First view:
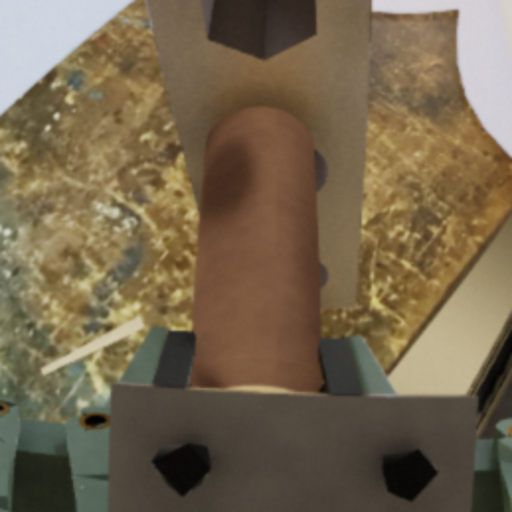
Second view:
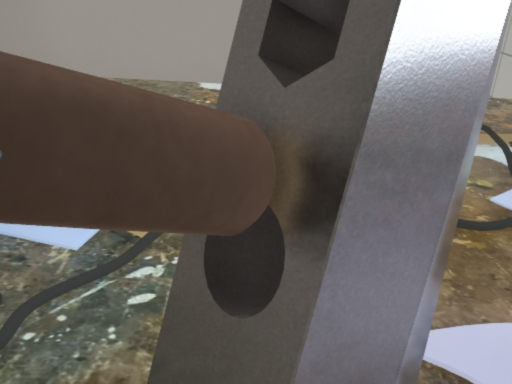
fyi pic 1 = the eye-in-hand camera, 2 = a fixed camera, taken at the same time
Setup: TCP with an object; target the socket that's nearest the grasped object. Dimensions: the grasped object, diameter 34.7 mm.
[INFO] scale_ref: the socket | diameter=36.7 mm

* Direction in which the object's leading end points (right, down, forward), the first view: [-0.01, -0.82, 0.57]
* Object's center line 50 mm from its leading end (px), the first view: (257, 270)
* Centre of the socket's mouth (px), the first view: (276, 173)
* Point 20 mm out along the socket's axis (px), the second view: (185, 252)
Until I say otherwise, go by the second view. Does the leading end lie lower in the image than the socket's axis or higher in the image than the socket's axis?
Higher
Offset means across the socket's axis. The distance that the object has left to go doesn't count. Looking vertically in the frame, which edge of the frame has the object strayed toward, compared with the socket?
The top edge
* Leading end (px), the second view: (239, 177)
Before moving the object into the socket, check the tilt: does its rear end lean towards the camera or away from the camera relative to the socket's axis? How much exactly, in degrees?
Towards, 1°
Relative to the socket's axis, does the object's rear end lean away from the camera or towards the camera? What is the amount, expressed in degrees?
Towards, 1°
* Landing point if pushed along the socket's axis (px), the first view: (260, 128)
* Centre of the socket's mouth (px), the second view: (240, 255)
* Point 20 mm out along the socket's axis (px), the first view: (275, 217)
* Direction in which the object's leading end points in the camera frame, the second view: [0.73, 0.10, 0.68]
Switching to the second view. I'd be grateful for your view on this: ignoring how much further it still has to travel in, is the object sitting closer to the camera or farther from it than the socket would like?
closer
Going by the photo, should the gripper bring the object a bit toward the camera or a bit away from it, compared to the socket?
A bit away from the camera, 1.0 mm.
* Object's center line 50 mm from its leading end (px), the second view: (74, 150)
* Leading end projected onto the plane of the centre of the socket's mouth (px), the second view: (252, 179)
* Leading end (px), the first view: (260, 139)
